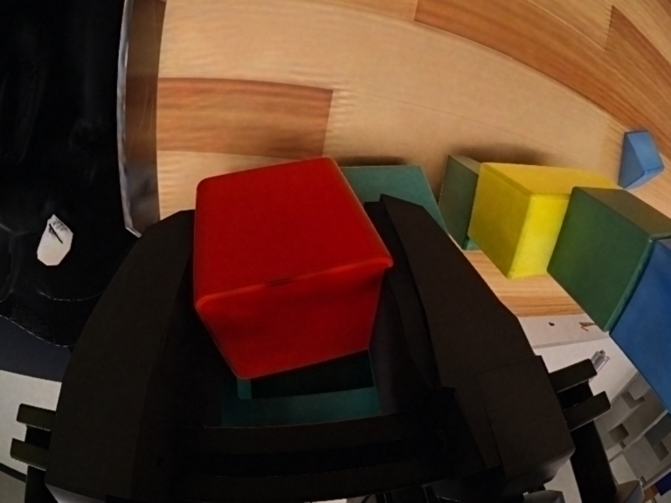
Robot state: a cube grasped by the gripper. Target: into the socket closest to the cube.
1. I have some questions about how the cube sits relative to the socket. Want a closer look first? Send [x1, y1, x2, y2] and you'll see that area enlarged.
[80, 90, 430, 440]
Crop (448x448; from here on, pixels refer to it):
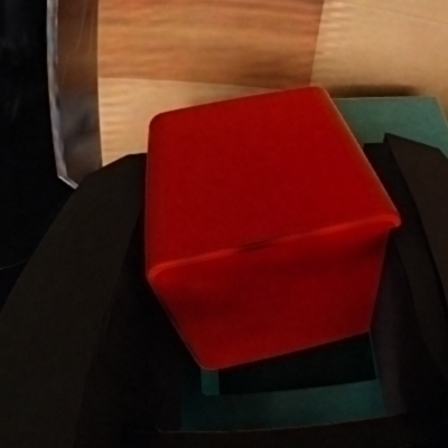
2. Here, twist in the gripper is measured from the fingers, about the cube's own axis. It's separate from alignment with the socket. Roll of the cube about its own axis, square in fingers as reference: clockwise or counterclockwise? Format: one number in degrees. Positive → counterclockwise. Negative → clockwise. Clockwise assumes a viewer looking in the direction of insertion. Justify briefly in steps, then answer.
Across its leading end, its midline runs from [193, 297] to [346, 262]
Square in the fingers, that would run from [193, 285] to [350, 273]
So it's rolled about 10° counterclockwise
Final answer: 10
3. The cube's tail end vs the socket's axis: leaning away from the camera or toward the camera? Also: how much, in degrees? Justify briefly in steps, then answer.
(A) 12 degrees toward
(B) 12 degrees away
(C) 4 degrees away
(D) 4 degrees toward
Leading end at [270, 280]
20 mm back along its center line: [258, 201]
If it were straight, that would be at [261, 223]
The difference has a component of 24.3 px away from the camera
At about 6.07 px/mm, that's 24.3 / 6.07 = 4.0 mm
Its tail end leans asin(4.0 / 20) = 12° that way, so its leading end points toward the camera
Final answer: B
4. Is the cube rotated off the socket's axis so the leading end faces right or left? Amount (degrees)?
0 degrees
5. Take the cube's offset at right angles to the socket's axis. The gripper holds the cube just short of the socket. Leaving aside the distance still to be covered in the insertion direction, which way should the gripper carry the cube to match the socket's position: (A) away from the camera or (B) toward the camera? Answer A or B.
B
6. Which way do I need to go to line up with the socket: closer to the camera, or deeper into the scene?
Closer to the camera.
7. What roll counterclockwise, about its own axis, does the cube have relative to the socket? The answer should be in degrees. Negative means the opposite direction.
9
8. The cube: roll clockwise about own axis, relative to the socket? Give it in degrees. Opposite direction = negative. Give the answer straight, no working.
-9
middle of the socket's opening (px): [289, 298]
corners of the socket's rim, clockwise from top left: [200, 225], [363, 212], [394, 377], [201, 395]
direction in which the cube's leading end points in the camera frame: [-0.02, 0.70, 0.72]
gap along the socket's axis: 5.3 mm
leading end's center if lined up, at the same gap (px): [288, 288]
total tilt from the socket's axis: 12 degrees
